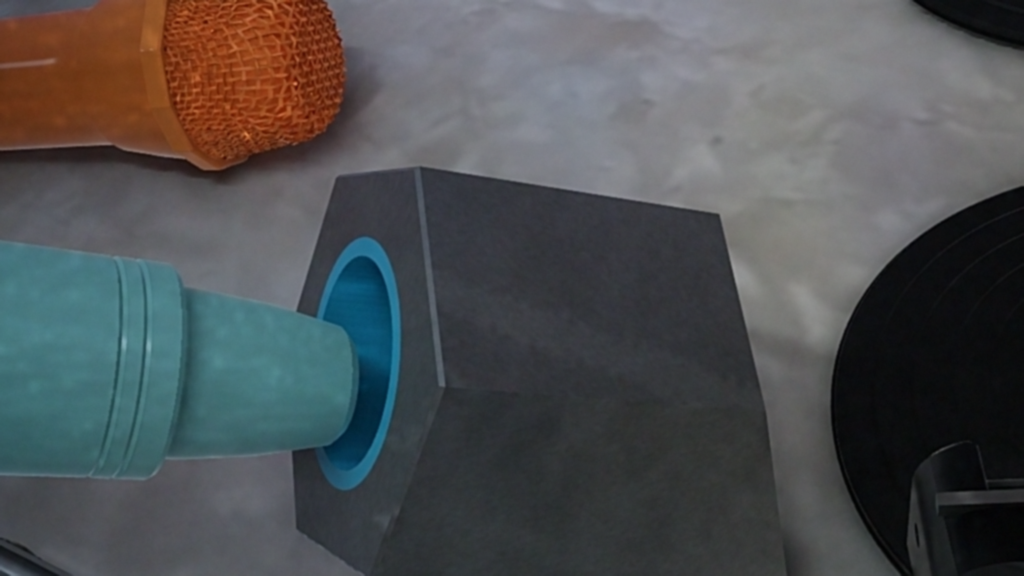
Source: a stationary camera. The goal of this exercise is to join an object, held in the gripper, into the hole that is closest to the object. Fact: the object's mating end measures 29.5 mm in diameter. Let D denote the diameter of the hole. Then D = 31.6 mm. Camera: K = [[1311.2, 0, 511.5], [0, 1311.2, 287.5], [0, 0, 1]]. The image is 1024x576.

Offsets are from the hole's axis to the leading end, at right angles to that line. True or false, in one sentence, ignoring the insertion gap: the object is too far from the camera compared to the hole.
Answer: False, it is not too far from the camera.
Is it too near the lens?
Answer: Yes
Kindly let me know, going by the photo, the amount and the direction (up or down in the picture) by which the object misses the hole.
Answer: Down, 4 mm
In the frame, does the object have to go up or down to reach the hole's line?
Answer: It has to go up in the frame.
